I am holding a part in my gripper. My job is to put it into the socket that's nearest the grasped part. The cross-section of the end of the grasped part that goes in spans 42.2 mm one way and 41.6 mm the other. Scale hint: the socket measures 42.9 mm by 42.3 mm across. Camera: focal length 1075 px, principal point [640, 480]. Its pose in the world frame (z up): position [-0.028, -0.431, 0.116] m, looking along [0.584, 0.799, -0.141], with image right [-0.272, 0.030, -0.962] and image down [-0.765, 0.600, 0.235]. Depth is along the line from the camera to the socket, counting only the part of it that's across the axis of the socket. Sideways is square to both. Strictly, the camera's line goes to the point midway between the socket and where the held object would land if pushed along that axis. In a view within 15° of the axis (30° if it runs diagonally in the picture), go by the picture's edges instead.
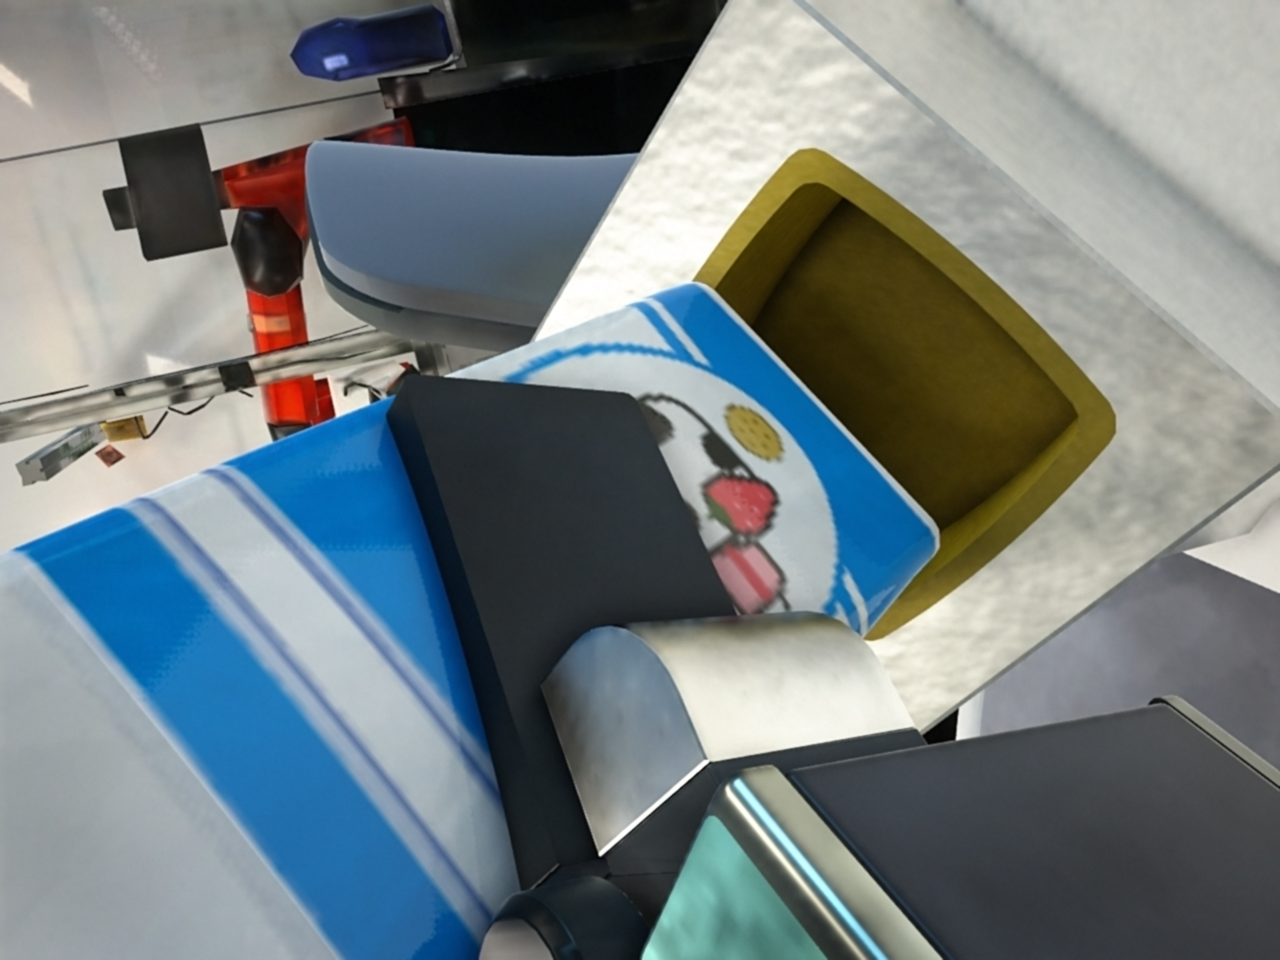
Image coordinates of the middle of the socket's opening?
[839, 413]
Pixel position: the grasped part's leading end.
[727, 500]
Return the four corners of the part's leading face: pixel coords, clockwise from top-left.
[701, 268], [956, 532], [750, 700], [547, 474]
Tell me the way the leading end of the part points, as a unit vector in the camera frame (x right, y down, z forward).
[0.55, -0.35, 0.76]
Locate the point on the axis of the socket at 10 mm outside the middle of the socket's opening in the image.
[804, 442]
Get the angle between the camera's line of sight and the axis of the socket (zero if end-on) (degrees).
30
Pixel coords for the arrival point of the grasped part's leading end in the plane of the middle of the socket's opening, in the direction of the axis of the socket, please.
[769, 465]
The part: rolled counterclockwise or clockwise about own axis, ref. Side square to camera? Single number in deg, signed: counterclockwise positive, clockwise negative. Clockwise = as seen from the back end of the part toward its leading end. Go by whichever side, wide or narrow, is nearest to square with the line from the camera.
8
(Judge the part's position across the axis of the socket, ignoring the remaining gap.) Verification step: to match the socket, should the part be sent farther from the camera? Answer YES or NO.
NO
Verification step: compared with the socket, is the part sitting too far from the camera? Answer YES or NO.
YES
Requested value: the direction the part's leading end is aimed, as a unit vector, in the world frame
[0.56, 0.41, -0.72]
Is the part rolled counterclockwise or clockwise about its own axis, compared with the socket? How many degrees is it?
2° clockwise
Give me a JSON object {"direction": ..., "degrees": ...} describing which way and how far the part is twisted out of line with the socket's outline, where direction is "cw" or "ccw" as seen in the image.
{"direction": "cw", "degrees": 2}
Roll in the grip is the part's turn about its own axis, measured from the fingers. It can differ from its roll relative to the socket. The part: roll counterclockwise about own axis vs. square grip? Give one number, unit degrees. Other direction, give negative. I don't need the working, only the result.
-2
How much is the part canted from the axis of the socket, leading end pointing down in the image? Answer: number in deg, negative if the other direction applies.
1
